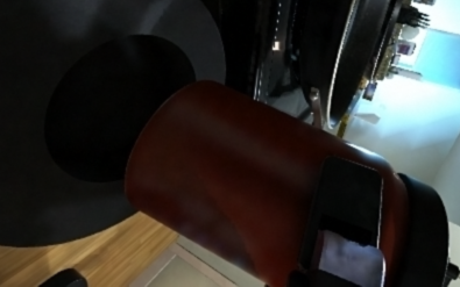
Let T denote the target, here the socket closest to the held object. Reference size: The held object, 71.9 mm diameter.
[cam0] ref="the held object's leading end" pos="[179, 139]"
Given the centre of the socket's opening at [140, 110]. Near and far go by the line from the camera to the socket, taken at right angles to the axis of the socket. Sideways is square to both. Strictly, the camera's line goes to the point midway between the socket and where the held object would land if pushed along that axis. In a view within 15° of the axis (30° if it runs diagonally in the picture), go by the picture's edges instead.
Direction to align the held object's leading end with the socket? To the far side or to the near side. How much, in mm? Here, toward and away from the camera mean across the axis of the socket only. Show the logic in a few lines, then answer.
Leading end at [179, 139], socket at [140, 110]
Gap along the axis ≈ 13.3 mm
Pushed straight in, it lands at [161, 130]
Its miss has a component of 28.2 px to the far side
Scale that way ≈ 1.46 px/mm
Offset = 28.2 / 1.46 = 19.3 mm
So: near side, 19.3 mm
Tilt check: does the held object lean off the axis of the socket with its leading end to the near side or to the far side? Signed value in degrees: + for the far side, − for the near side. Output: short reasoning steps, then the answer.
If it were straight, the held object would be seen about 53° from end-on
It's seen about 64° from end-on
Its back end leans 64 - 53 = 11° to the far side, so its leading end points to the near side
So: -11
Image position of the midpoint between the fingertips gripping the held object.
[330, 180]
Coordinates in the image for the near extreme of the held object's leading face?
[143, 123]
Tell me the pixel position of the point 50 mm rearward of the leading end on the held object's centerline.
[263, 181]
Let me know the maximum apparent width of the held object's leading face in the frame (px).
142 px
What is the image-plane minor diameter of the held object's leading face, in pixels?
62 px
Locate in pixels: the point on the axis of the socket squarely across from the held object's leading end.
[160, 119]
